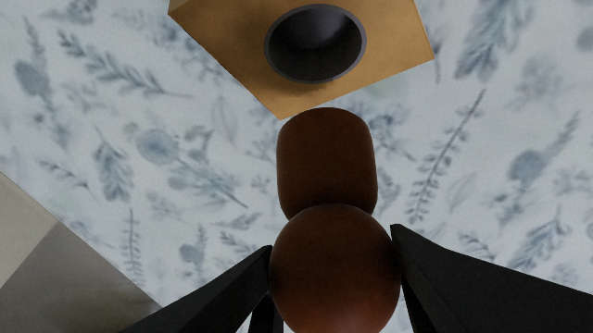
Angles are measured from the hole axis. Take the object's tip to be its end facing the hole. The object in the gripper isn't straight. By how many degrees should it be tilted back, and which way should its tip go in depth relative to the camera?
2.0°, tip toward the camera
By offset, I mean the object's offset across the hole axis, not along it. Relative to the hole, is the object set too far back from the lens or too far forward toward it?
Too far back from the lens, 11 mm.
